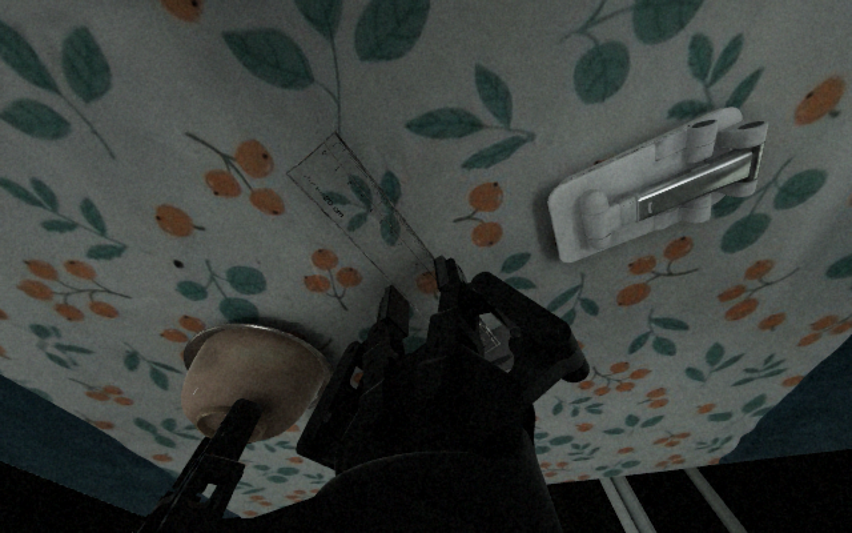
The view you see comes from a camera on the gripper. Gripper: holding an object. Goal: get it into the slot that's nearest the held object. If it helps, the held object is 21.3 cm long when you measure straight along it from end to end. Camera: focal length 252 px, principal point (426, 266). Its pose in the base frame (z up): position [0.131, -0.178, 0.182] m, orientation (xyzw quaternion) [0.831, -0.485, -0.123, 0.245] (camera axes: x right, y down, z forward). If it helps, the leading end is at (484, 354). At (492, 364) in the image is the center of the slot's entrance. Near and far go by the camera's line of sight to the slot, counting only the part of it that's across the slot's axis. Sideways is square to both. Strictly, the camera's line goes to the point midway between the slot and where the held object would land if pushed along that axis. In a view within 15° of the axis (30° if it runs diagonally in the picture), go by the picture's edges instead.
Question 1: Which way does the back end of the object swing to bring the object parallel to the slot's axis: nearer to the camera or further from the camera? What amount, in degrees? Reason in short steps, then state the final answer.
Leading end at (484, 354)
50 mm back along its center line: (457, 323)
If it were straight, that would be at (457, 322)
The difference has a component of 0.5 px nearer to the camera
At about 0.79 px/mm, that's 0.5 / 0.79 = 0.6 mm
Its back end leans asin(0.6 / 50) = 1° that way, so its leading end points further from the camera
=> 1° further
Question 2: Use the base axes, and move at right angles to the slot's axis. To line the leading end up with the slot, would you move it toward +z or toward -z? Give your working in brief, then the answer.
Move to the right ≈ 0.0 mm, along [0.84, -0.42, -0.35]
Move further from the camera ≈ -13.4 mm, along [-0.31, 0.15, -0.94]
z: 0.0 × -0.35 + -13.4 × -0.94 = 12.6 mm
=> +z
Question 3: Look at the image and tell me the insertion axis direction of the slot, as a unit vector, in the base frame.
[-0.44, -0.90, 0.00]
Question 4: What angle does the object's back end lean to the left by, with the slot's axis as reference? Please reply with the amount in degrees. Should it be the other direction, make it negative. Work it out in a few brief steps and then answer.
Leading end at (484, 354)
50 mm back along its center line: (457, 323)
If it were straight, that would be at (457, 322)
The difference has a component of 0.8 px to the left
At about 1.17 px/mm, that's 0.8 / 1.17 = 0.7 mm
Its back end leans asin(0.7 / 50) = 1° that way, so its leading end points to the right
=> 1
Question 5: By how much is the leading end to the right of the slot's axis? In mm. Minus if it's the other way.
0.0
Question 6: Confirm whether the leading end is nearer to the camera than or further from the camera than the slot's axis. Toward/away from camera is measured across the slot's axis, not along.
Further
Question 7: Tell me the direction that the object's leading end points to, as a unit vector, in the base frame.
[-0.44, -0.90, -0.02]
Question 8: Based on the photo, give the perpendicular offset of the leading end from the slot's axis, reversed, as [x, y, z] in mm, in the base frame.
[4.2, -2.1, 12.5]
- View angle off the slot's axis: 38°
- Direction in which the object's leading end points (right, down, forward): [0.56, 0.68, 0.47]
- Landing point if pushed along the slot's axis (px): (484, 354)
